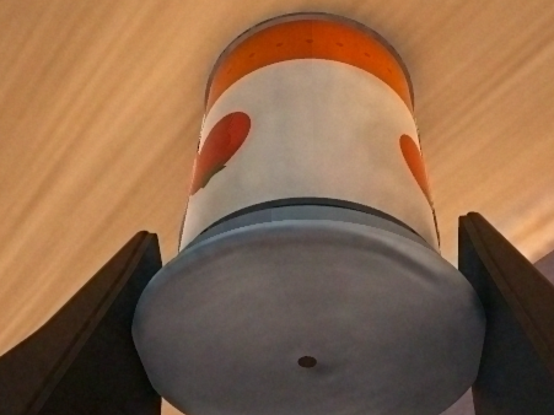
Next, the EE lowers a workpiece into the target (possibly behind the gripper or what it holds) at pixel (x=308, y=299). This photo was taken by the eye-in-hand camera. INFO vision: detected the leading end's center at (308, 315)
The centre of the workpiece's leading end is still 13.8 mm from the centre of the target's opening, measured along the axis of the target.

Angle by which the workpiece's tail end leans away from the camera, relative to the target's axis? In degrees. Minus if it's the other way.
+0.3

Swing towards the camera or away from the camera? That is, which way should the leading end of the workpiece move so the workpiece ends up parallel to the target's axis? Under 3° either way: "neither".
neither

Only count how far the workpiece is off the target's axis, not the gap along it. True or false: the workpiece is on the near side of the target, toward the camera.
True

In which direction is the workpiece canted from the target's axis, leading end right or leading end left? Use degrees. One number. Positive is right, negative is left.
+0.1
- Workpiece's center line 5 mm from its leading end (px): (308, 345)
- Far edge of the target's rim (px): (308, 375)
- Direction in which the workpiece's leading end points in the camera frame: [0.04, -0.68, 0.73]
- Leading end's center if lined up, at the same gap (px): (308, 369)
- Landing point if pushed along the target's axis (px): (308, 245)
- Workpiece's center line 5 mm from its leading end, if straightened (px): (308, 345)
